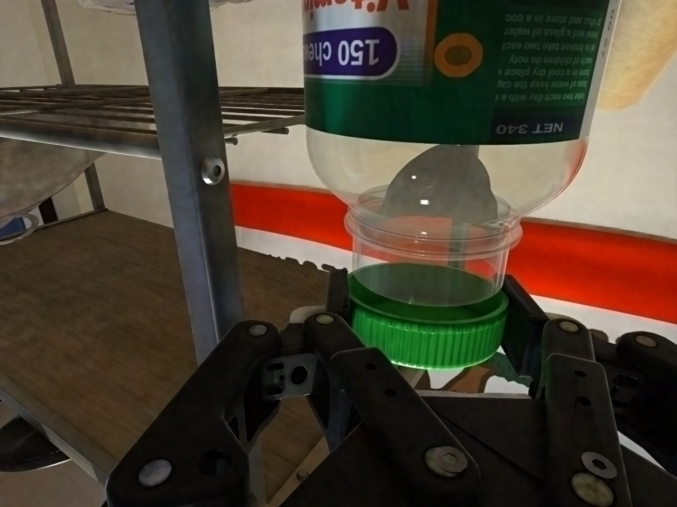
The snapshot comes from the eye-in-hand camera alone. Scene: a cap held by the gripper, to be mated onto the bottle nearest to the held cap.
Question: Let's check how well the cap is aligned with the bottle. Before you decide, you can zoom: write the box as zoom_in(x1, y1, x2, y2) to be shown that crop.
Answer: zoom_in(280, 120, 570, 410)
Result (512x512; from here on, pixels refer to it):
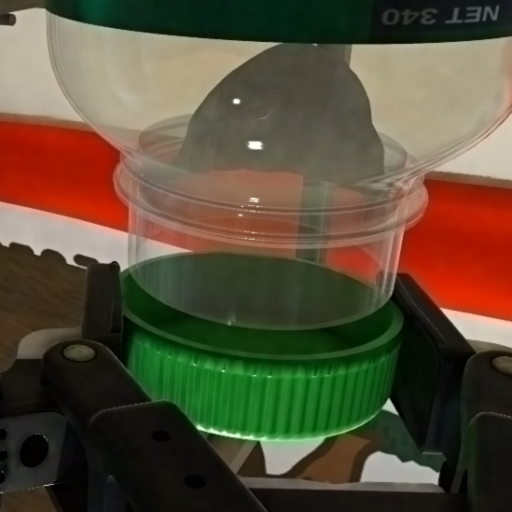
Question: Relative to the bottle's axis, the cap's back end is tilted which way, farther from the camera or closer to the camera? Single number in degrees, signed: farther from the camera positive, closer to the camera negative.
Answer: -7
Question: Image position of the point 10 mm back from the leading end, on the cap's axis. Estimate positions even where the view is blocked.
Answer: (248, 339)
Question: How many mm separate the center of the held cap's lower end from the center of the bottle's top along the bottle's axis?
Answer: 10.0 mm
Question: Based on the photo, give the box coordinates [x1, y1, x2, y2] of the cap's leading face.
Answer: [109, 249, 405, 360]
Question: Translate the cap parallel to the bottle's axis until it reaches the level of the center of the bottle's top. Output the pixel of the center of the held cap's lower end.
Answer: (256, 251)
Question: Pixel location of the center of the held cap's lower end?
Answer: (252, 295)
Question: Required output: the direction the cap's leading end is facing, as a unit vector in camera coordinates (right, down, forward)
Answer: [0.03, -0.95, -0.30]
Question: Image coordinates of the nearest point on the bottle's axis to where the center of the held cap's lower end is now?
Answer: (252, 310)
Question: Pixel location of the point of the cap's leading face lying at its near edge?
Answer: (246, 357)
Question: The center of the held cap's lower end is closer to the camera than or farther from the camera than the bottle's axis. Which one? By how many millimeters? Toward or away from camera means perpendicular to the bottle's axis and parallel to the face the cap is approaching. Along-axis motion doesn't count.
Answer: 6.2 mm farther
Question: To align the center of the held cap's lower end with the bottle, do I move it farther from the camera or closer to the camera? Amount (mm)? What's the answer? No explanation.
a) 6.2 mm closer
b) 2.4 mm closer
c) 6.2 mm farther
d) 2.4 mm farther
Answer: a
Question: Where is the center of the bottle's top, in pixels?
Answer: (256, 265)
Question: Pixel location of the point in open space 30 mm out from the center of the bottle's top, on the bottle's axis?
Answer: (245, 393)
